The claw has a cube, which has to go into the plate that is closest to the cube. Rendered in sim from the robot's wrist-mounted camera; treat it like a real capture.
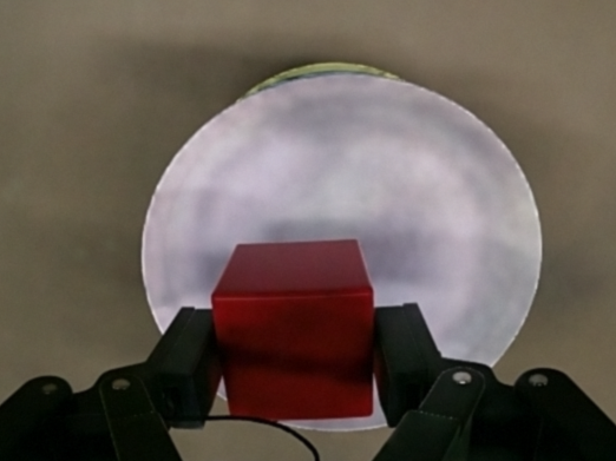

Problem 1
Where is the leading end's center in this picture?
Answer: x=299, y=297
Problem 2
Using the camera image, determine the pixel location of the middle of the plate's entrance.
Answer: x=344, y=285
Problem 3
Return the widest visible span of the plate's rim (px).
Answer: 391
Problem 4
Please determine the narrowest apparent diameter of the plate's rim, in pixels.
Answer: 344
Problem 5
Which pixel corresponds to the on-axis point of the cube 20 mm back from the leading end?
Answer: x=298, y=319
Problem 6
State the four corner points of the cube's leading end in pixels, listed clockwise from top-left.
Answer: x=235, y=242, x=357, y=237, x=360, y=345, x=247, y=349
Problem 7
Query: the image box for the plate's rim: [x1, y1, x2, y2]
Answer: [146, 78, 535, 425]
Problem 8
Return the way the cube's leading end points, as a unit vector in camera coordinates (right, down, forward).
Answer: [-0.04, -0.13, 0.99]
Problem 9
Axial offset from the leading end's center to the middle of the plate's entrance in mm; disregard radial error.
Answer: 15.8 mm
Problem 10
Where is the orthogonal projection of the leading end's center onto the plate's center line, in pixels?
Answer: x=346, y=303
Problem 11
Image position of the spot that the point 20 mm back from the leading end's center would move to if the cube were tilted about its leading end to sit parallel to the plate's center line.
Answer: x=298, y=324
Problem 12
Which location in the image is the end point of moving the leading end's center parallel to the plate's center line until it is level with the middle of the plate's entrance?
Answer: x=301, y=279
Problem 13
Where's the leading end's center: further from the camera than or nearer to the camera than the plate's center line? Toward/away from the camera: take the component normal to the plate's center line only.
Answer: Nearer
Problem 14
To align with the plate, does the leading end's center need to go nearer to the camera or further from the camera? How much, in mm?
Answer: 3.8 mm further
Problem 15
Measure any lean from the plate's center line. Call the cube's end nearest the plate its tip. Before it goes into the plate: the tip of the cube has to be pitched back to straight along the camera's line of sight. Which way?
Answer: Toward the lens
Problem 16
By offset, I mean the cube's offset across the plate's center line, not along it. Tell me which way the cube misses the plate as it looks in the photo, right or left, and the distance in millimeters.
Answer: Left, 19.0 millimeters
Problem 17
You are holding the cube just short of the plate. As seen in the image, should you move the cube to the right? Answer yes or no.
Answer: Yes
